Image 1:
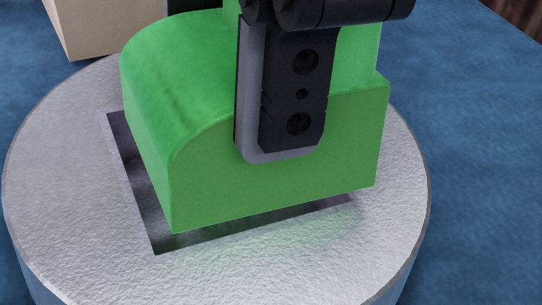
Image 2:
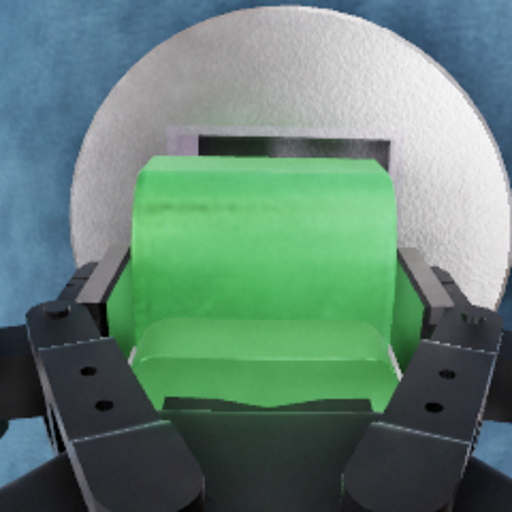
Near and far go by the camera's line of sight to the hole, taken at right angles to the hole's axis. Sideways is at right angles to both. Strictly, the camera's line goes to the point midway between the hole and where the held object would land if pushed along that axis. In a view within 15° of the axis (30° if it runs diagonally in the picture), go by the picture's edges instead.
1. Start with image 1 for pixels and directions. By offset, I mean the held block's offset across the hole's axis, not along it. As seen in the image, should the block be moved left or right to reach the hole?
Left
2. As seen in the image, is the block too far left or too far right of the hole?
Too far right
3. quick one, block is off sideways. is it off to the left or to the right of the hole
to the right
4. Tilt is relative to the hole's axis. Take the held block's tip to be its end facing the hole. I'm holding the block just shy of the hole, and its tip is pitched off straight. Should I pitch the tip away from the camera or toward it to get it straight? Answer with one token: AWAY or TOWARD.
AWAY
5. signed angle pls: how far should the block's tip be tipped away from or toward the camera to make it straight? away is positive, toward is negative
+9°
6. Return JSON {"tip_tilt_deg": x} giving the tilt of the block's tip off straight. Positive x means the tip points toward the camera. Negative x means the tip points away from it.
{"tip_tilt_deg": 9}
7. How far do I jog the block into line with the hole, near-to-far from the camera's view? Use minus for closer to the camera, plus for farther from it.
+3 mm
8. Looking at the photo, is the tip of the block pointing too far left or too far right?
It's pointing too far right.
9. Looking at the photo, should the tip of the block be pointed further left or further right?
It should be pointed further left.
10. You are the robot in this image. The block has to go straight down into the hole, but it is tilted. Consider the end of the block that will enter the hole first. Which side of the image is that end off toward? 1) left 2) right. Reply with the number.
2
